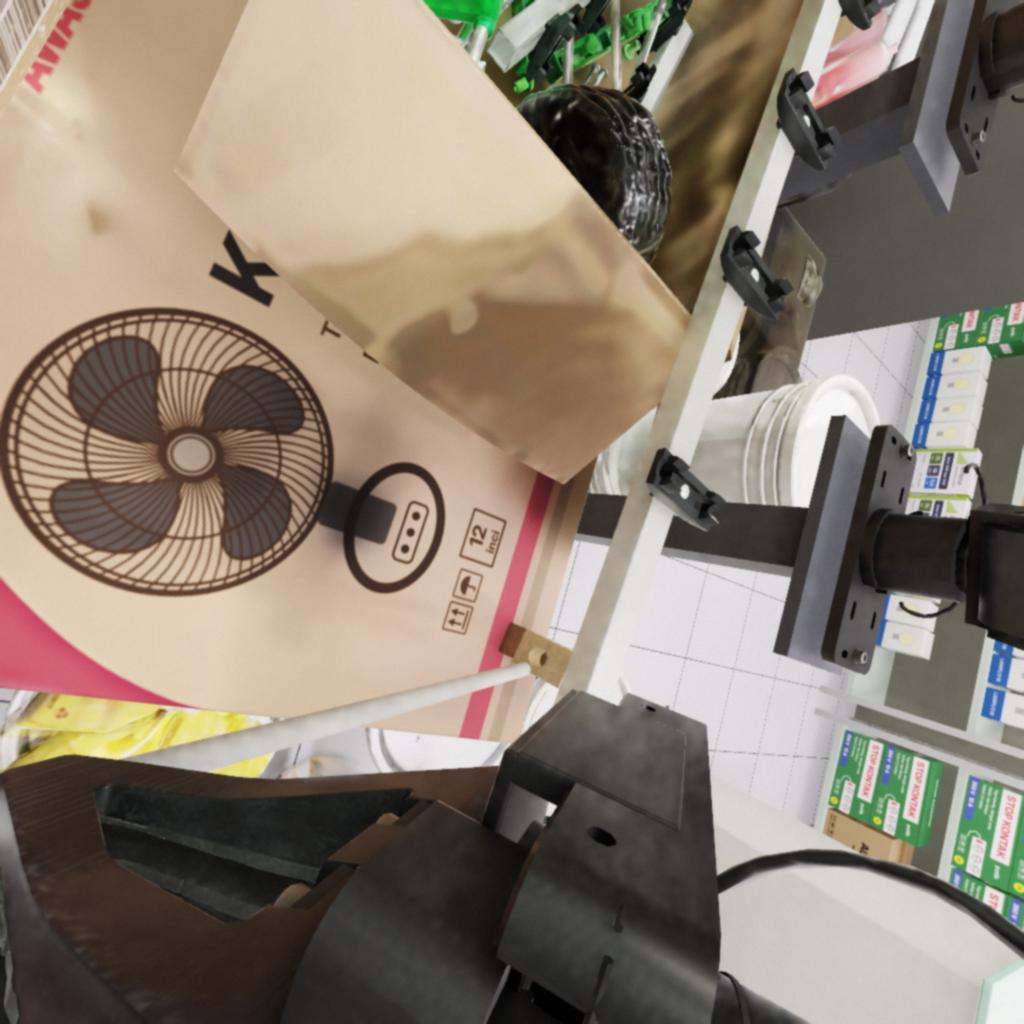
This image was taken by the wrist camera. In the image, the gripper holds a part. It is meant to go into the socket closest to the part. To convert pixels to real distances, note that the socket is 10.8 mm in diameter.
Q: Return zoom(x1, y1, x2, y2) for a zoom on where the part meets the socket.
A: zoom(480, 630, 580, 730)
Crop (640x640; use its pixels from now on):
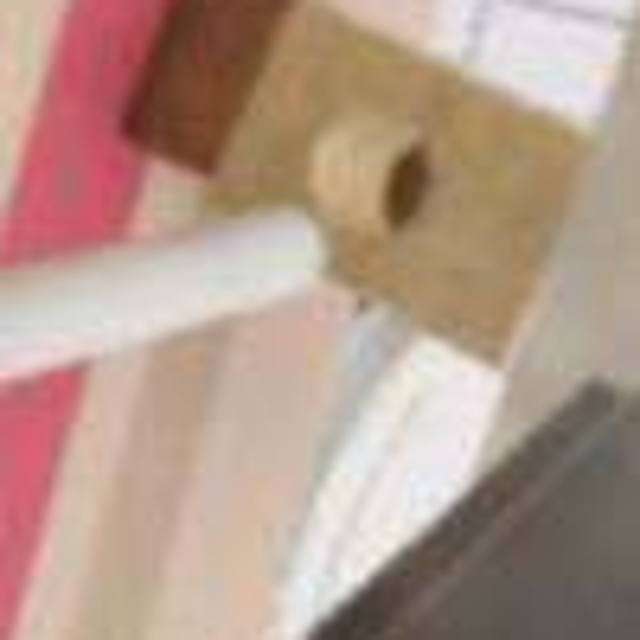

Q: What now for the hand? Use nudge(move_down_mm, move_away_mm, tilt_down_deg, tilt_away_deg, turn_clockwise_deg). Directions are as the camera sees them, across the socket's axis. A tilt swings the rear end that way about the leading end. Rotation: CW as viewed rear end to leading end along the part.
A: nudge(-8.0, -2.9, -11, 6, 0)

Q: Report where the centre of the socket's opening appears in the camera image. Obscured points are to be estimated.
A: (368, 173)

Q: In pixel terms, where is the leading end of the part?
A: (282, 250)

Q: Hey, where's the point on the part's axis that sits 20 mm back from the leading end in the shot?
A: (182, 277)

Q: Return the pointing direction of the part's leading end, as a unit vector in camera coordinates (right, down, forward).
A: [0.41, 0.15, 0.90]

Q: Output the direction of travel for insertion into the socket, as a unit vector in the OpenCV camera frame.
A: [0.45, 0.36, 0.82]

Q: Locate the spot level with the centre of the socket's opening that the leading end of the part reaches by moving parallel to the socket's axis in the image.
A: (312, 258)
